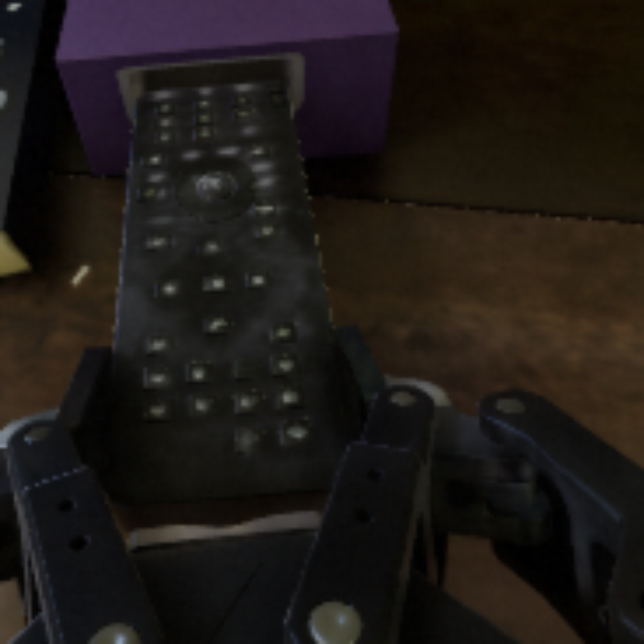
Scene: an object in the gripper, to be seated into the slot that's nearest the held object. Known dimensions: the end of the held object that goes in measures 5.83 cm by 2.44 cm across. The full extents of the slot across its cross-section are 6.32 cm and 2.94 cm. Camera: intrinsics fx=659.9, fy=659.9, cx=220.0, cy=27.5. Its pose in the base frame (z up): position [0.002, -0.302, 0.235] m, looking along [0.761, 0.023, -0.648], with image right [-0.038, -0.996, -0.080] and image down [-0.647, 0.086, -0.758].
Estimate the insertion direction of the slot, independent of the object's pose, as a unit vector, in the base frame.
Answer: [1.00, 0.00, 0.00]
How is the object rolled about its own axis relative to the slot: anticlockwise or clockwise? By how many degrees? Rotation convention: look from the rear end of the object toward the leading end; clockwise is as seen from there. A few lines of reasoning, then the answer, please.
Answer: Across its leading end, its midline runs from (144, 111) to (281, 100)
Matched to the slot, that would run from (144, 112) to (281, 99)
So it's rolled about 1° clockwise
So: 1° clockwise
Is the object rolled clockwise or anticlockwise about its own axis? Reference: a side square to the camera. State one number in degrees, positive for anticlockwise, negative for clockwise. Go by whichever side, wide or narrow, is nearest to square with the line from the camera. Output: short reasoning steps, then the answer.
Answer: Across its leading end, its midline runs from (144, 111) to (281, 100)
Square to the camera, that would run from (144, 109) to (281, 102)
So it's rolled about 2° anticlockwise
So: 2
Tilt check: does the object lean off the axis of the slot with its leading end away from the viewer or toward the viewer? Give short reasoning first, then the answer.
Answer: If it were straight, the object would be seen about 47° from end-on
It's seen about 43° from end-on
Its rear end leans 47 - 43 = 4° toward the viewer, so its leading end points away from the viewer
So: Away
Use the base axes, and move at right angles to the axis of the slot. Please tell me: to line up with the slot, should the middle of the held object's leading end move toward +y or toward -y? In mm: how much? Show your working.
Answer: Move to the right ≈ 0.1 mm, along [0.00, -1.00, -0.06]
Move away from the viewer ≈ -2.5 mm, along [0.00, 0.06, -1.00]
y: 0.1 × -1.0 + -2.5 × 0.06 = -0.2 mm
So: 0.2 mm -y
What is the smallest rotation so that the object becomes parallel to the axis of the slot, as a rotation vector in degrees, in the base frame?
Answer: [0, -4, -1]
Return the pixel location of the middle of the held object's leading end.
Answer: (213, 106)
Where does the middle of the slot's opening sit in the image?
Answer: (212, 90)
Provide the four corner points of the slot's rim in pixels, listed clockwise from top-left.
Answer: (127, 70), (292, 56), (292, 109), (139, 121)
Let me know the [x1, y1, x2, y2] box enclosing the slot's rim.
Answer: [127, 56, 292, 121]
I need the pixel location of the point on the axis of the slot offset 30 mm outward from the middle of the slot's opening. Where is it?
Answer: (215, 150)
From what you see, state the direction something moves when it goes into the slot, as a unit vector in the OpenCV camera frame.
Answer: [-0.04, -0.65, 0.76]
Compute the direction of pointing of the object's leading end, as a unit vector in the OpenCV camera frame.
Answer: [-0.04, -0.59, 0.80]
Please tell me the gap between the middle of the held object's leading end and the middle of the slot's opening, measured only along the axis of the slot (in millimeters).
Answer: 6.0
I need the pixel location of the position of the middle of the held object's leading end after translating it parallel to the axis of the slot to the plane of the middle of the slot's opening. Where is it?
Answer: (212, 95)
